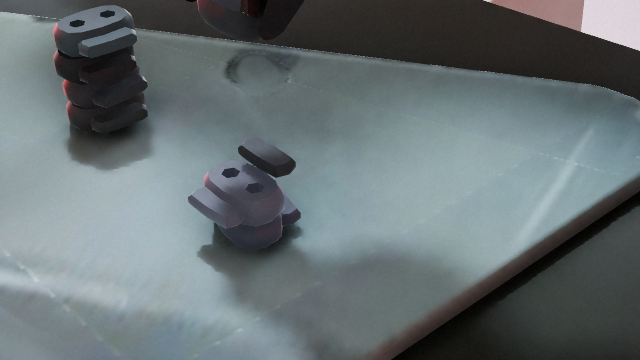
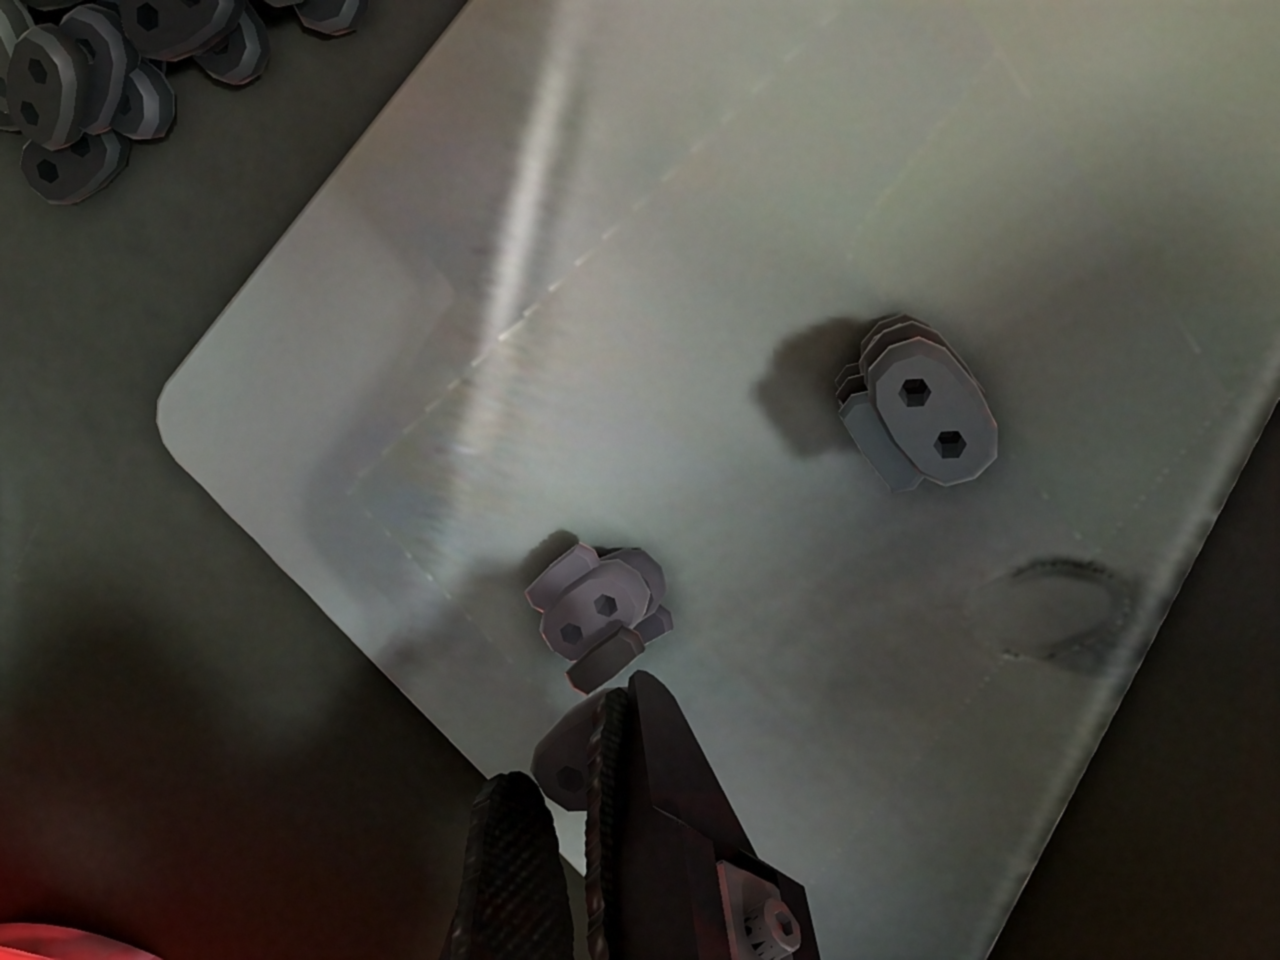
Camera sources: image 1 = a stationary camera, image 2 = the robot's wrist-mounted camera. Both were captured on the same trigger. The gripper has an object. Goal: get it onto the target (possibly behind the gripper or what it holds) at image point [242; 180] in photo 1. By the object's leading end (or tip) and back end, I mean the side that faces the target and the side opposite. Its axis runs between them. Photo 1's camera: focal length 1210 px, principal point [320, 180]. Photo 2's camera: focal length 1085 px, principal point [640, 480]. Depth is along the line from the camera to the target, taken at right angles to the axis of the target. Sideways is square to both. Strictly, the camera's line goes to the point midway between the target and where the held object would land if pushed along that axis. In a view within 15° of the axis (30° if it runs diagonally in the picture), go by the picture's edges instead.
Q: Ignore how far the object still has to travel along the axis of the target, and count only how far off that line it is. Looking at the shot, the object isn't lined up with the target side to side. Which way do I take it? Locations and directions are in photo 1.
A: Left

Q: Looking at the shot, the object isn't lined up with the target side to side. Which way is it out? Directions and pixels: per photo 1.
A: Right

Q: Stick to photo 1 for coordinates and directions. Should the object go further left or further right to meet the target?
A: left

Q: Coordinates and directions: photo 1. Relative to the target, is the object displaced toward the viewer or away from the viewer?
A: Away from the viewer

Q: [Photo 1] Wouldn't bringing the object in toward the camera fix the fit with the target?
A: Yes

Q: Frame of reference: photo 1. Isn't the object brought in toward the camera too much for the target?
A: No
